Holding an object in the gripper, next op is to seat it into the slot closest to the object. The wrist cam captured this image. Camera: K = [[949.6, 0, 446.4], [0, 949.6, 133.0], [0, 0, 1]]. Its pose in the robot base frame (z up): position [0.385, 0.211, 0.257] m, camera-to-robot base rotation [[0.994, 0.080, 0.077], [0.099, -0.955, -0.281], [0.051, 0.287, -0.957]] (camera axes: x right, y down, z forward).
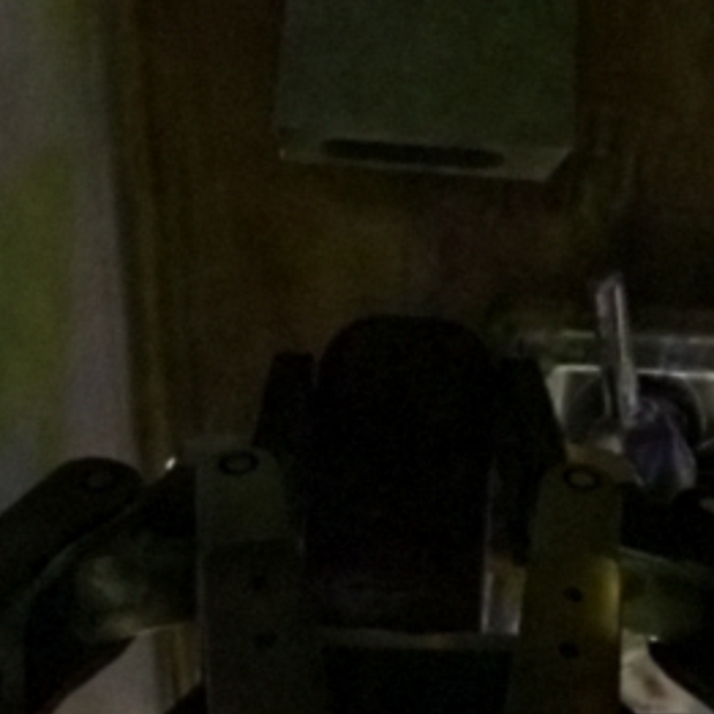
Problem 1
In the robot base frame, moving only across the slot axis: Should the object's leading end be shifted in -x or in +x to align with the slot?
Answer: -x
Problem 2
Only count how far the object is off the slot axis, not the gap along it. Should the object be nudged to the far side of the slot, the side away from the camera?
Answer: No
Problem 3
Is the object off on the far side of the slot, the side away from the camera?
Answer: Yes
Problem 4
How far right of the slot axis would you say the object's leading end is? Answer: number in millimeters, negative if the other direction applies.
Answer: +2
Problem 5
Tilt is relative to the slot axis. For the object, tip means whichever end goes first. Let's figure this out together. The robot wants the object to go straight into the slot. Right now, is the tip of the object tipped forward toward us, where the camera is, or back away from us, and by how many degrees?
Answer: Forward toward us, 12 degrees.
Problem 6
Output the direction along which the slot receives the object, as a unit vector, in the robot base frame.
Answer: [0.00, 0.84, -0.55]
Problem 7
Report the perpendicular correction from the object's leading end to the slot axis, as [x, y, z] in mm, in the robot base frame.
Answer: [-2.3, 3.5, 5.4]
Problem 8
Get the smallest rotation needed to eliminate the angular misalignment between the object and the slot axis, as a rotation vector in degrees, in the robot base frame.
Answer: [-12, 0, 0]
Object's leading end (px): (411, 314)
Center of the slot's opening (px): (412, 154)
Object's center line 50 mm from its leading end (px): (392, 573)
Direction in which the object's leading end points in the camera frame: [0.07, -0.99, 0.09]
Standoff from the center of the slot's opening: 31 mm
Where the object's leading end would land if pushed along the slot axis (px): (421, 163)
